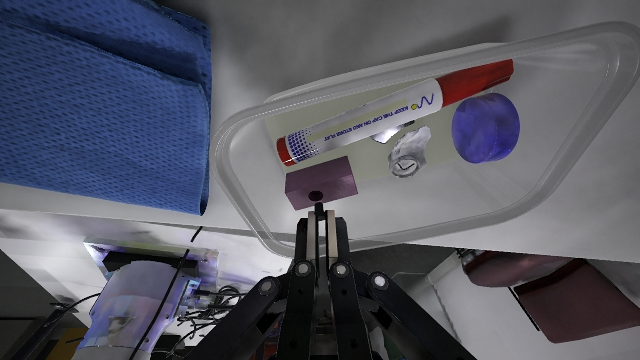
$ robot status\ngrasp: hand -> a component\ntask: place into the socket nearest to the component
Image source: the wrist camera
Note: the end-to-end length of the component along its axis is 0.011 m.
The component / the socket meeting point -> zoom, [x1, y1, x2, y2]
[280, 150, 380, 250]
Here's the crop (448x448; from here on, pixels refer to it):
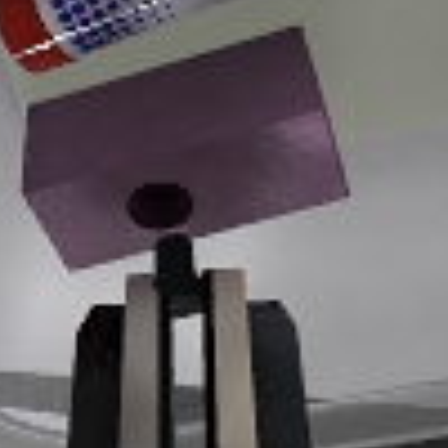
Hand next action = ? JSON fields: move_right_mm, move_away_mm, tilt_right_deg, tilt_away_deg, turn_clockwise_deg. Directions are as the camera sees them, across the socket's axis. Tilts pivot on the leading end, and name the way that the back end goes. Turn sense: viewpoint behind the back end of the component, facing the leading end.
{"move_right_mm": -1.5, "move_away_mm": 0.1, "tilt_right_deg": 1, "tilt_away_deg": -17, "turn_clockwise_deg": 0}
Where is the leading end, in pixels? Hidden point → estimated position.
(172, 239)
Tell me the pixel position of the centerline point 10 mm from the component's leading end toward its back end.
(177, 300)
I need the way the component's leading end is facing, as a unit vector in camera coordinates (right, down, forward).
[-0.07, -0.84, 0.54]
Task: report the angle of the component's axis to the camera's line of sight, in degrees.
64
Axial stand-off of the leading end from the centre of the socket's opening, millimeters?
7.4 mm
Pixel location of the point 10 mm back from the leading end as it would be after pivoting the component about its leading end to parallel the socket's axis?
(177, 290)
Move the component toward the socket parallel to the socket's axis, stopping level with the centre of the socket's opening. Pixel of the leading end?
(169, 205)
